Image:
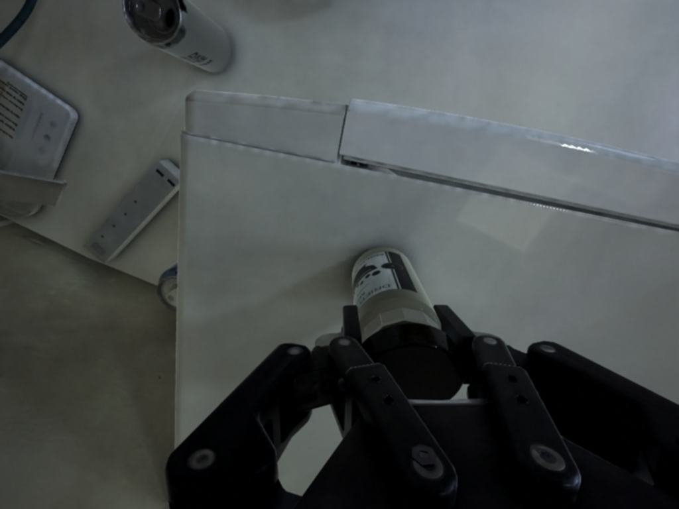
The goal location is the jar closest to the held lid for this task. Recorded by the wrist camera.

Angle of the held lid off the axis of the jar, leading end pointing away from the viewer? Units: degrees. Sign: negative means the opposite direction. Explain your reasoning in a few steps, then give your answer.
Leading end at (405, 360)
10 mm back along its center line: (409, 379)
If it were straight, that would be at (409, 376)
The difference has a component of 3.5 px away from the viewer
At about 1.92 px/mm, that's 3.5 / 1.92 = 1.8 mm
Its tail end leans asin(1.8 / 10) = 10° that way, so its leading end points toward the viewer
Answer: -10
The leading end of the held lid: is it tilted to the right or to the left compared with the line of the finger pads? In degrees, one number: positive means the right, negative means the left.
0
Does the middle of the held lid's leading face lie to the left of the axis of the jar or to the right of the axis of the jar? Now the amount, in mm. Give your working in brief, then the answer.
Leading end at (405, 360), jar at (403, 354)
Gap along the axis ≈ 4.2 mm
Pushed straight on, it lands at (403, 353)
Its miss has a component of 0.2 px to the left
Scale that way ≈ 2.22 px/mm
Offset = 0.2 / 2.22 = 0.1 mm
Answer: Left, 0.1 mm
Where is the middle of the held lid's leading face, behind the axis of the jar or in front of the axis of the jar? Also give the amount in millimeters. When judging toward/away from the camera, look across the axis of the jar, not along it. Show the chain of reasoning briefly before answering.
Leading end at (405, 360), jar at (403, 354)
Gap along the axis ≈ 4.2 mm
Pushed straight on, it lands at (403, 353)
Its miss has a component of 0.8 px toward the viewer
Scale that way ≈ 1.81 px/mm
Offset = 0.8 / 1.81 = 0.4 mm
Answer: In front, 0.4 mm
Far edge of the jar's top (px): (412, 386)
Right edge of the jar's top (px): (446, 344)
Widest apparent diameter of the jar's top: 85 px
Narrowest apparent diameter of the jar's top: 68 px
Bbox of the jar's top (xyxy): [361, 318, 446, 387]
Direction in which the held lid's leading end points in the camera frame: [-0.01, -0.52, 0.85]
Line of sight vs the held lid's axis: 51°
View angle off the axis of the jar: 39°
